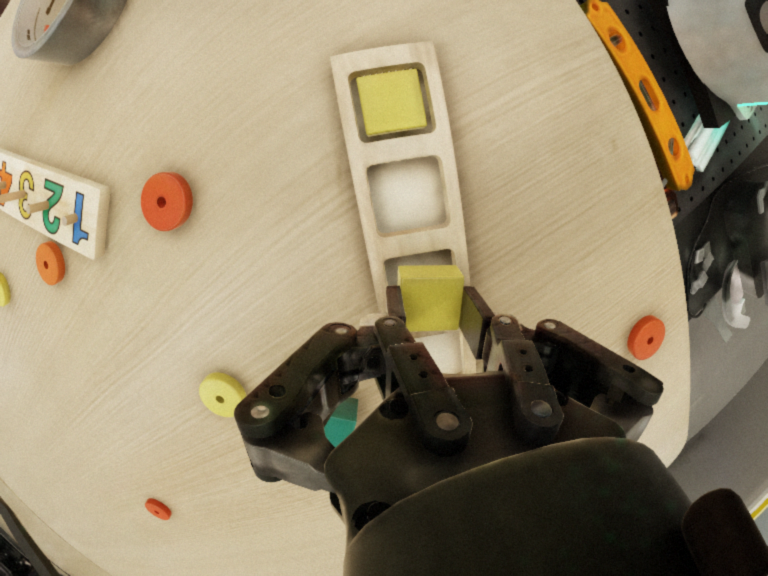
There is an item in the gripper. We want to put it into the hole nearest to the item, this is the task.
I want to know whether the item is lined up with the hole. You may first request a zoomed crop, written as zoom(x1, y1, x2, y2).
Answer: zoom(350, 210, 480, 340)
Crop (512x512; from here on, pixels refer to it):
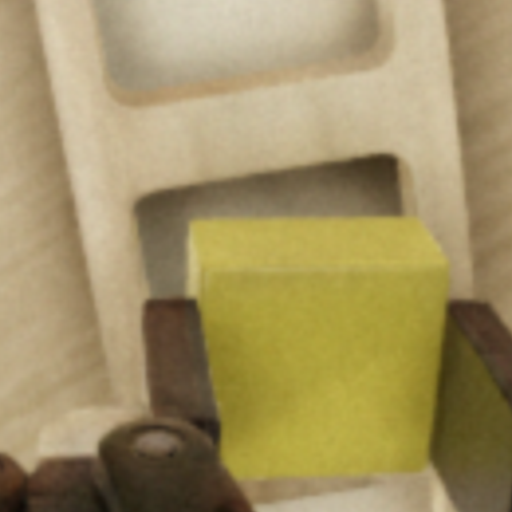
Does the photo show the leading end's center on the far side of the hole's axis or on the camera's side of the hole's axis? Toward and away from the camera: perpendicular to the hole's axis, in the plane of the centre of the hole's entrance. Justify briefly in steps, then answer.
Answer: Leading end at (300, 321), hole at (288, 304)
Gap along the axis ≈ 4.9 mm
Pushed straight in, it lands at (295, 309)
Its miss has a component of 6.4 px away from the camera
Scale that way ≈ 6.58 px/mm
Offset = 6.4 / 6.58 = 1.0 mm
=> far side
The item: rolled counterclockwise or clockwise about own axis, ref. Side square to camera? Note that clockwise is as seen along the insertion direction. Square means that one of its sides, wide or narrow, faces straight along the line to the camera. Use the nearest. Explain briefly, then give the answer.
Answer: Across its leading end, its midline runs from (185, 323) to (411, 319)
Square to the camera, that would run from (193, 363) to (406, 279)
So it's rolled about 23° clockwise
=> clockwise
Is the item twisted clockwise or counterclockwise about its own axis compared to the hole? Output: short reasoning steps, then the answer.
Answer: Across its leading end, its midline runs from (185, 323) to (411, 319)
Matched to the hole, that would run from (186, 341) to (411, 301)
So it's rolled about 10° clockwise
=> clockwise
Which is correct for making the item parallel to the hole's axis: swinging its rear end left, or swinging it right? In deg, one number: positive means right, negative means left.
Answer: -1
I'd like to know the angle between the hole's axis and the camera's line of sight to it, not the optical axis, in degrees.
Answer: 21°
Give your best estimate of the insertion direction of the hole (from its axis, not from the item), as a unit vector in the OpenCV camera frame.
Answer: [-0.01, -0.35, 0.94]
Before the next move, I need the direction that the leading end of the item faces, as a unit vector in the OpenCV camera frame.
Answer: [-0.05, -0.41, 0.91]
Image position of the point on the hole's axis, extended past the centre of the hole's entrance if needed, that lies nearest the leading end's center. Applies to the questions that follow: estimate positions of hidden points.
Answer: (292, 317)
